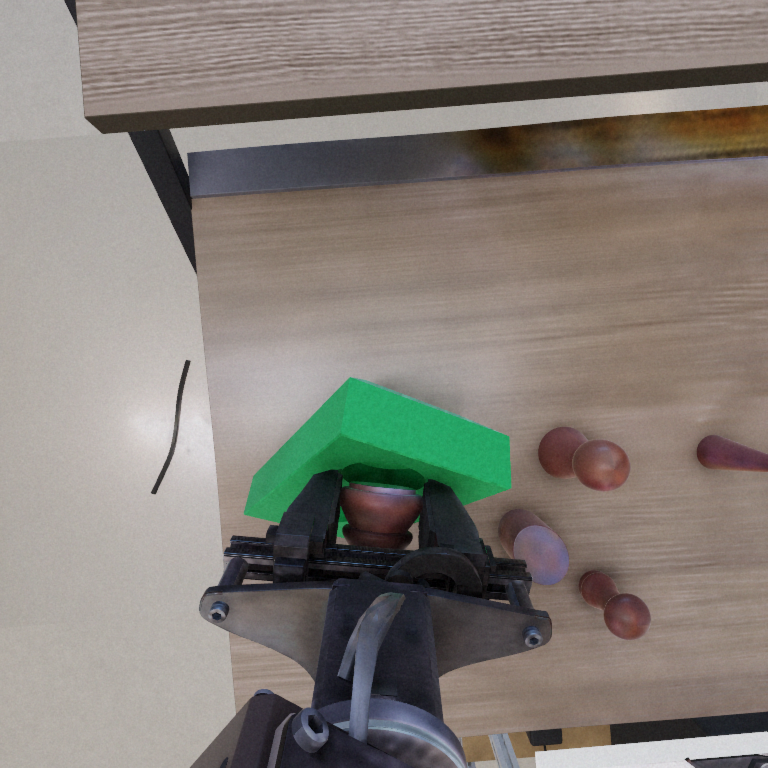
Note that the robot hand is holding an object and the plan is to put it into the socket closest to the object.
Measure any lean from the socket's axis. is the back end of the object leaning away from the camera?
yes

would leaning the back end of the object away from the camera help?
no

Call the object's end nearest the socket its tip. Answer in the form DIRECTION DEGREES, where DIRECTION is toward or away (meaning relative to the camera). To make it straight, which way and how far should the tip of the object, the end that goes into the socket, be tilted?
away 23

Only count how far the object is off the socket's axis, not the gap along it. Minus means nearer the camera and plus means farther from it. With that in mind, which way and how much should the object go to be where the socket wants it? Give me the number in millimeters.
+8.3 mm

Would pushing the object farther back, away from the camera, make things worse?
No

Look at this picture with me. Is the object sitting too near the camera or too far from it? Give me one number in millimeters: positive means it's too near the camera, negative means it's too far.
+8.3 mm
